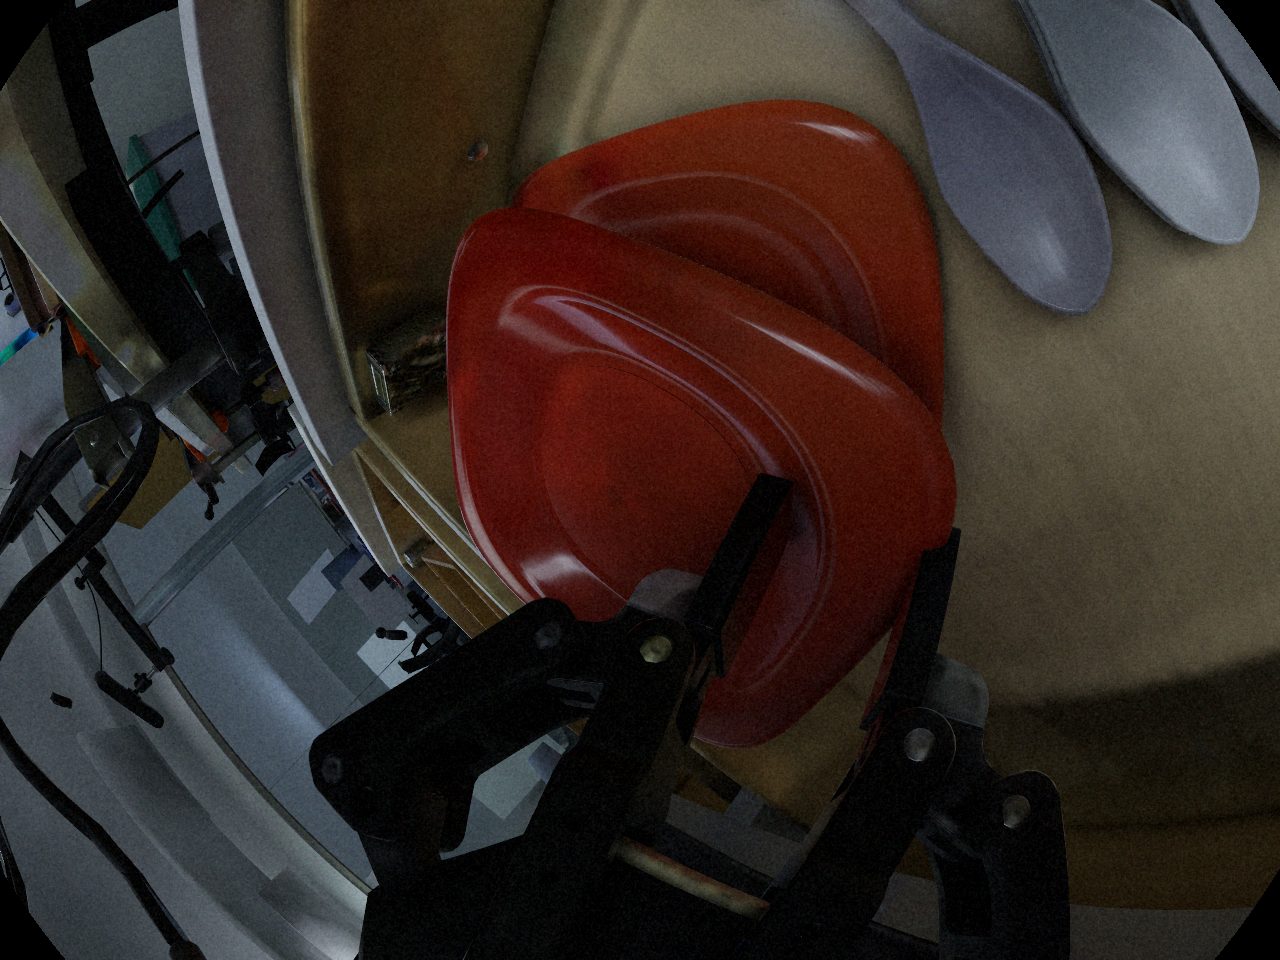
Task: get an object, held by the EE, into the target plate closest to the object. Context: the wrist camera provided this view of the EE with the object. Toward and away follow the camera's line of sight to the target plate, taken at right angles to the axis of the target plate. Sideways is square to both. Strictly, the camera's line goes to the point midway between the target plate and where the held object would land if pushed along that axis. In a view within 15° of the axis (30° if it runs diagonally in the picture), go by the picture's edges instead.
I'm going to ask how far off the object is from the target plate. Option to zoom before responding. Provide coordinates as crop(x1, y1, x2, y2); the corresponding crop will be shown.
crop(320, 0, 1040, 720)
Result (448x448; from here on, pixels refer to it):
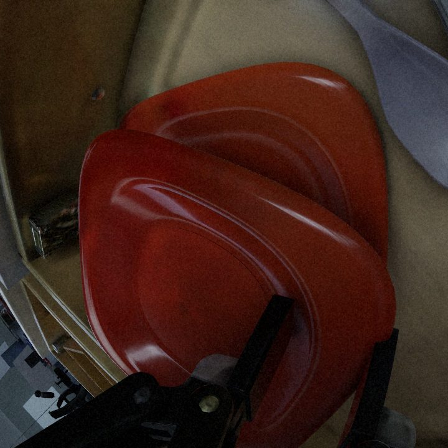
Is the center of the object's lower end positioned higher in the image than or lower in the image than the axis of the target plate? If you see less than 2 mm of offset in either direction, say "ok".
Lower
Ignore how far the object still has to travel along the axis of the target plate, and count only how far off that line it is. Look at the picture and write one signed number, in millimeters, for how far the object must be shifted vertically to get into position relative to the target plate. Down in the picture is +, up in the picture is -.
-15.6 mm
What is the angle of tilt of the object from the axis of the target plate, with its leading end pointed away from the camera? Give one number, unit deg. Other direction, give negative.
11
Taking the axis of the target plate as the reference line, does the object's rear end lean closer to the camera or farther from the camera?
Closer
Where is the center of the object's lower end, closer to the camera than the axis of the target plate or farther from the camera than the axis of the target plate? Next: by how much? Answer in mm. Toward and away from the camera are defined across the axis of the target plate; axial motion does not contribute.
7.4 mm farther
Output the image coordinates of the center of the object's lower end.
x=196, y=311
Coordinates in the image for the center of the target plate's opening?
x=235, y=228
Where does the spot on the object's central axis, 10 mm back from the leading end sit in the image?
x=183, y=321
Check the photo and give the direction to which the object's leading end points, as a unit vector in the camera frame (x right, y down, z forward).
[0.62, -0.44, 0.65]
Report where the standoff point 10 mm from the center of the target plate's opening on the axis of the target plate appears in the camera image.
x=225, y=238
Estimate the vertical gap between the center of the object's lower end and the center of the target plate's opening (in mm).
47.4
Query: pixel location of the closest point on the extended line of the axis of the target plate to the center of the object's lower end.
x=178, y=281
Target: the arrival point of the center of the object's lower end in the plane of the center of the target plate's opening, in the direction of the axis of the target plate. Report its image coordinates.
x=249, y=255
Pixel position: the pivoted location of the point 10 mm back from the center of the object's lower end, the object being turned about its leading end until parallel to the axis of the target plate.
x=183, y=325
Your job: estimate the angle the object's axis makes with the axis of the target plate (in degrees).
14
